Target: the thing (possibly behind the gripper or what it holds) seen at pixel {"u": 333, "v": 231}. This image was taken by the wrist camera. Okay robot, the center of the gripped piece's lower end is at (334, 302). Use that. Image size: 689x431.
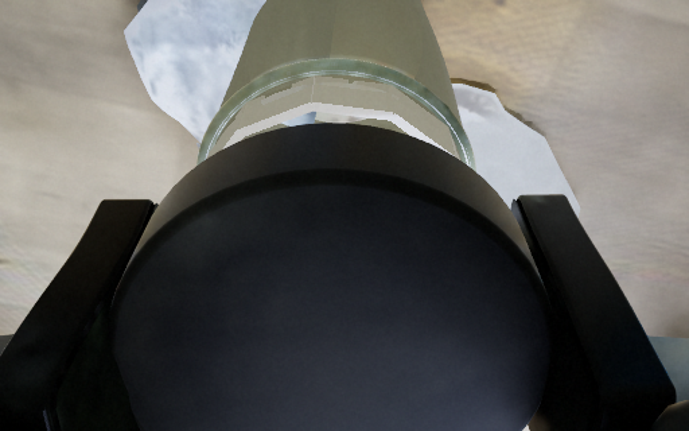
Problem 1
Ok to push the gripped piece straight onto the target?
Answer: Not yet. Swing the gripped piece's back end 6° to the far side, pivoting on its leading end. Move the gripped piece 3.3 mm to the far side. Then guide it straight on.
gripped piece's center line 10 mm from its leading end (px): (333, 355)
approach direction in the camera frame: [0.02, -0.58, 0.82]
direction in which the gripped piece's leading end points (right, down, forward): [0.00, -0.49, 0.87]
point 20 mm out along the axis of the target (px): (329, 320)
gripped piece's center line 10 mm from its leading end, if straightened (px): (331, 361)
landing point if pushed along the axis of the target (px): (338, 214)
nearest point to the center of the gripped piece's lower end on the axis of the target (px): (329, 321)
